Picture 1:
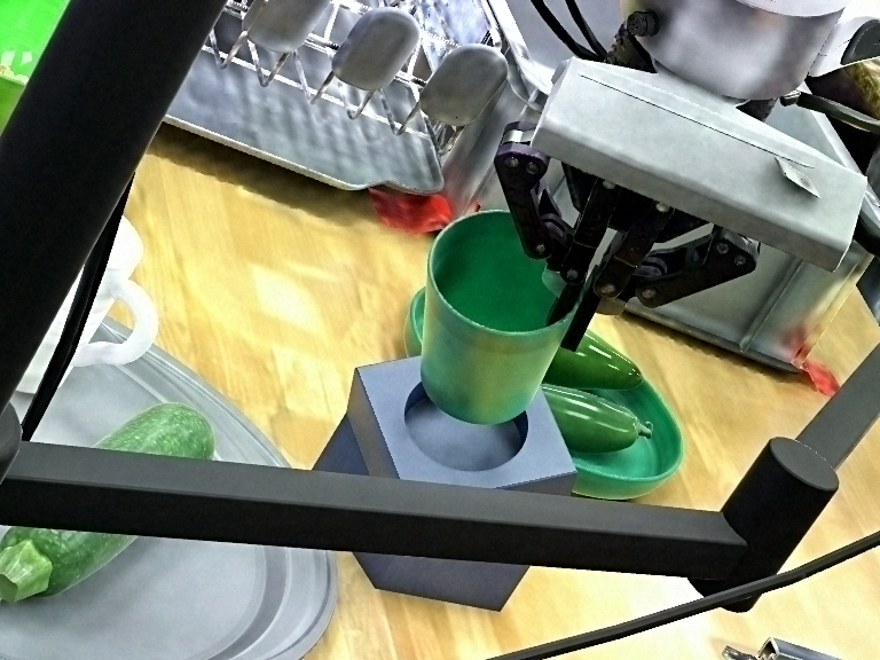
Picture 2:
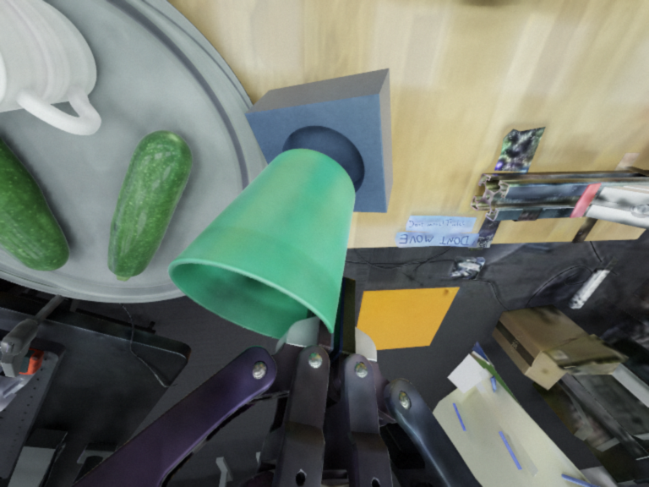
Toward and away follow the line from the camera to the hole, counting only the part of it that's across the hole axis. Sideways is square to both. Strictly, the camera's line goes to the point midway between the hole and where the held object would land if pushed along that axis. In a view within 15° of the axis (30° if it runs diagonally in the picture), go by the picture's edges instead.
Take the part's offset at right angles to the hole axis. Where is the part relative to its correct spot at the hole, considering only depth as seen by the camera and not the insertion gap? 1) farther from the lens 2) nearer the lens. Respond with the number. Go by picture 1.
1

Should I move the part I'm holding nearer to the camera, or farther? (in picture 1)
I should move it nearer.
